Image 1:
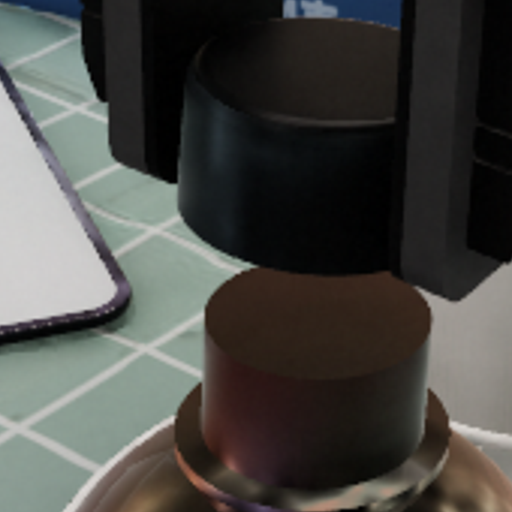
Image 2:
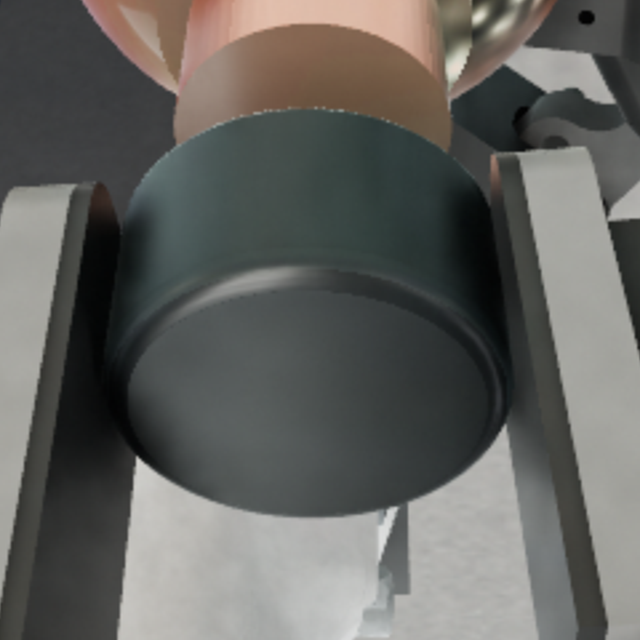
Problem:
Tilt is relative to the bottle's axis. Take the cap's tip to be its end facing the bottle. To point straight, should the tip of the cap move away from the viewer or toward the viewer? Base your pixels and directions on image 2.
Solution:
toward
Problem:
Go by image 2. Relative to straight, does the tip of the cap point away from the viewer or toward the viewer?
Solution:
away
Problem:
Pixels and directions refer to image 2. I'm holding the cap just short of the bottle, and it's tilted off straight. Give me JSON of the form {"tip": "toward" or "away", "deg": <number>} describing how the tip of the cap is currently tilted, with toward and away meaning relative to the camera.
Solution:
{"tip": "away", "deg": 2.4}
